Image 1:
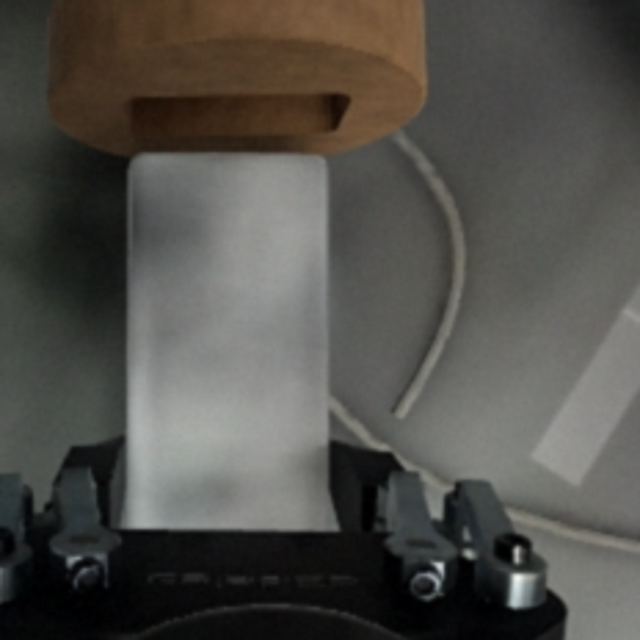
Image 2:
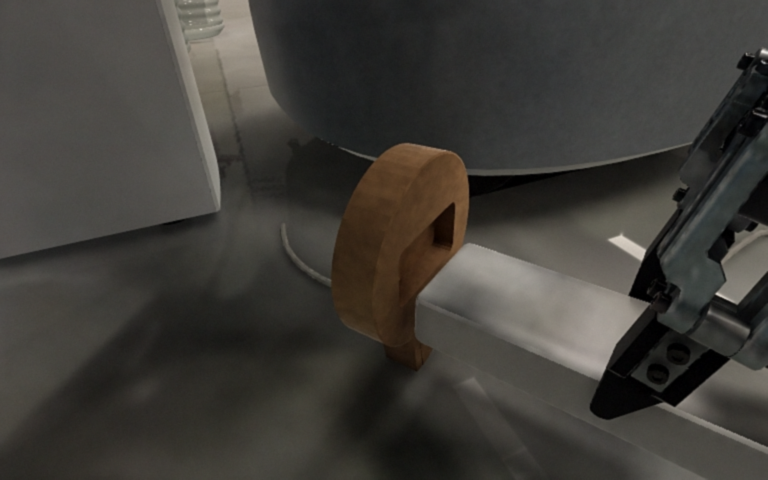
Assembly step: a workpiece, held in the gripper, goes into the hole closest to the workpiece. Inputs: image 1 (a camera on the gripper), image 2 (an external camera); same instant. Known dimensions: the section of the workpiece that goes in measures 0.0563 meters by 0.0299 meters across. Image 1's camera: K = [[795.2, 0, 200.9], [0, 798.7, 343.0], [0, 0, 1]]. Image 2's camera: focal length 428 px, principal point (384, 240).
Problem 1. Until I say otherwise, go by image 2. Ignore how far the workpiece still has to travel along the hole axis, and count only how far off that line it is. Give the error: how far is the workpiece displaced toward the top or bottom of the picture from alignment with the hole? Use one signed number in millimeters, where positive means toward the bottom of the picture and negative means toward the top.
+15 mm
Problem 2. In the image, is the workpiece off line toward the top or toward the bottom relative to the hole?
Toward the bottom
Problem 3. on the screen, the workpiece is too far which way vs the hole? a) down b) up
a
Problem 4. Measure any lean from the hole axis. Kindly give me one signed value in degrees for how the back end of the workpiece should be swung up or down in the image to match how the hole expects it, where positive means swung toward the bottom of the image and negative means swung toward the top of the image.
-2°
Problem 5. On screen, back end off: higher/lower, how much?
Lower, 2°
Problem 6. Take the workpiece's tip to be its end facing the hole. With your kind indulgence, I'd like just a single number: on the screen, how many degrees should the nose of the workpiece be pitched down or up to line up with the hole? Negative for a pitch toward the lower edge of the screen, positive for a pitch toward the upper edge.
-2°
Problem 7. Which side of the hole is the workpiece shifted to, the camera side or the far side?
The far side, 10 mm.
